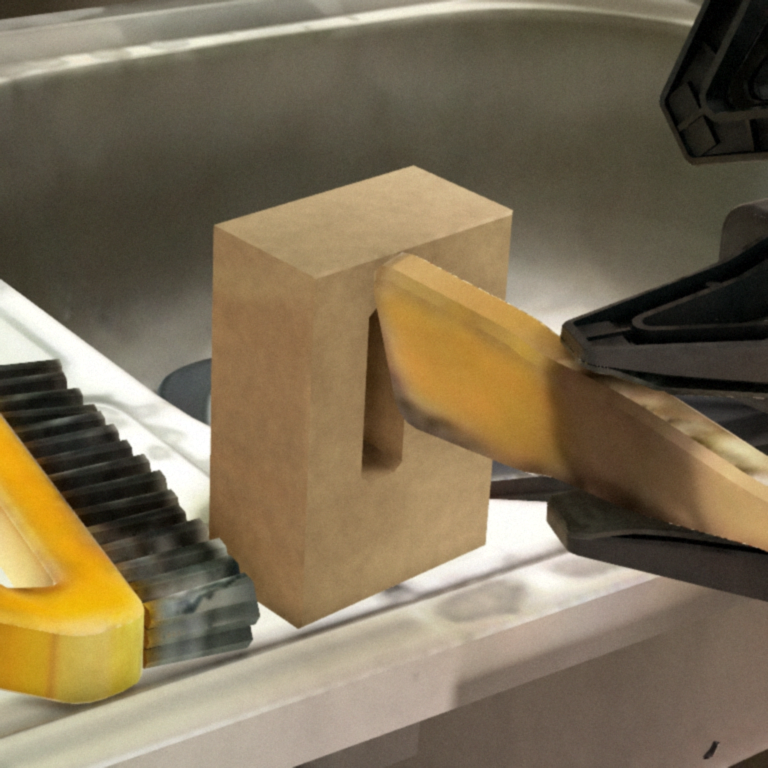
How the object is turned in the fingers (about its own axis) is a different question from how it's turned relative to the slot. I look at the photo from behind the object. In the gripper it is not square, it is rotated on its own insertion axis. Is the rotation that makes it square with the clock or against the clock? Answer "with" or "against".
with
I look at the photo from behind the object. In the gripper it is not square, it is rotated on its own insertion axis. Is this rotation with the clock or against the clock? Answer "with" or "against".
against
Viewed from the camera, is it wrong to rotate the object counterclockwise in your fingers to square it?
Yes
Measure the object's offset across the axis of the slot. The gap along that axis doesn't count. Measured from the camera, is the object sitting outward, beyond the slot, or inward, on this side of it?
Inward
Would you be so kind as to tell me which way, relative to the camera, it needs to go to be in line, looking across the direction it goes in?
Away from the camera
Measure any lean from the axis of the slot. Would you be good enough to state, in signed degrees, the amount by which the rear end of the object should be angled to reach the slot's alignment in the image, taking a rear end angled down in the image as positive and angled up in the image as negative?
+2°
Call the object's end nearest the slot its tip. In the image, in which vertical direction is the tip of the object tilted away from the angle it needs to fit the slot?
Down
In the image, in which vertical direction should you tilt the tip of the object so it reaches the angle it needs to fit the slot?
Up
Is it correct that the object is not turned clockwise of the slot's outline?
Yes
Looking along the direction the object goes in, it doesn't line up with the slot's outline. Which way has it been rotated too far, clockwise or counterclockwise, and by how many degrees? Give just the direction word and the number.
counterclockwise 14
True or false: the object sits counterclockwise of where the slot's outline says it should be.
True.
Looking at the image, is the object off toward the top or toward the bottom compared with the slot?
It's off toward the top of the image.
